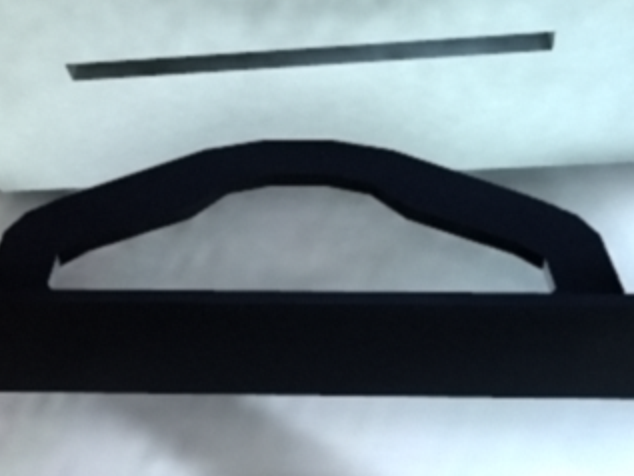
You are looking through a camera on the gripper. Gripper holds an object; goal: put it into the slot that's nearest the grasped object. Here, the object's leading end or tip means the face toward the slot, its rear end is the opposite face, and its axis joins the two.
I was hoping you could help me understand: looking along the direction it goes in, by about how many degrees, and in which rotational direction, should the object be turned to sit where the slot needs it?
7° counterclockwise

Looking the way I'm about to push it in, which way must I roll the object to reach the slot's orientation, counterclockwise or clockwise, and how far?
Counterclockwise, 7°.

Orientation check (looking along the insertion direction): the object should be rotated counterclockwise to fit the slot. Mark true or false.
True

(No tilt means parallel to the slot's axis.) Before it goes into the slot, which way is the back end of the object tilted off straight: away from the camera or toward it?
The back end is tilted 19° toward the camera.
